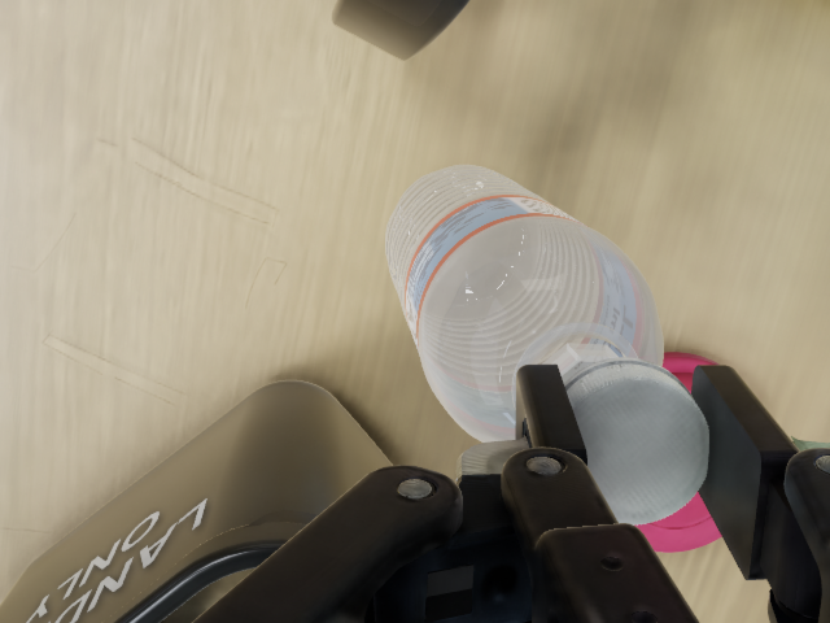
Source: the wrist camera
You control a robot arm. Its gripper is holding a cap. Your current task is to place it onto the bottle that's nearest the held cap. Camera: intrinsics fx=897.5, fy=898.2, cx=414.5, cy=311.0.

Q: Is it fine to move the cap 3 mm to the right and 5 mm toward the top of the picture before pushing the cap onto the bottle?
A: Not yet. That move goes the wrong way. Tilt the cap's back end 8° to the right and 5° toward the bottom of the picture, pivoting on its leading end. Shift the cap 3 mm to the right and 5 mm toward the bottom of the picture. Then push it straight on.
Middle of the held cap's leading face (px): (620, 431)
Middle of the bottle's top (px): (591, 403)
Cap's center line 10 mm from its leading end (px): (631, 449)
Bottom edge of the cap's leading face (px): (617, 503)

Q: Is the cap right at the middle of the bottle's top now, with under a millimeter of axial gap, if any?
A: No
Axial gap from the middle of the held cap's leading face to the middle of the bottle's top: 26 mm
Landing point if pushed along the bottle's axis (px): (581, 383)
